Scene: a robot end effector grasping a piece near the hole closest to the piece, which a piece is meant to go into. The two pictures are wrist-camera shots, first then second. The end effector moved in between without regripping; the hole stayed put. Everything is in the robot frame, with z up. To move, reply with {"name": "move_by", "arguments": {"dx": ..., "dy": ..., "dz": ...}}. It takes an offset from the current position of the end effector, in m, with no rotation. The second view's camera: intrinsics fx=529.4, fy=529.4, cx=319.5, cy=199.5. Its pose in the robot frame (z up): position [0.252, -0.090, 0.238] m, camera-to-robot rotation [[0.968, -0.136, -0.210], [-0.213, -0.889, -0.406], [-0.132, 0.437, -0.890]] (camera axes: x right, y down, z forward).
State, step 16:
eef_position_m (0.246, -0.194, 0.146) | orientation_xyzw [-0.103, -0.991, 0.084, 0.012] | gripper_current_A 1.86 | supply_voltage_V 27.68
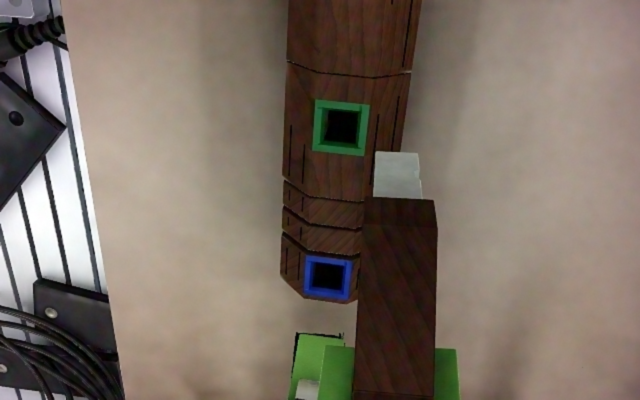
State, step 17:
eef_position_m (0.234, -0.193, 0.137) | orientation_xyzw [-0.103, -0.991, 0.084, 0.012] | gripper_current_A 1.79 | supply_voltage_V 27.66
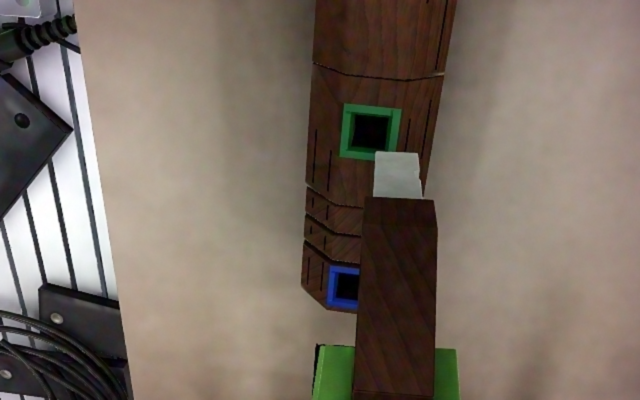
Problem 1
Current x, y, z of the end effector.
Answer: (0.234, -0.193, 0.137)
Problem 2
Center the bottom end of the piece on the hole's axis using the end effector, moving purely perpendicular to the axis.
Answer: {"name": "move_by", "arguments": {"dx": -0.010, "dy": -0.003, "dz": 0.000}}
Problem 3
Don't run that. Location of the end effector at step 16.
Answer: (0.246, -0.194, 0.146)
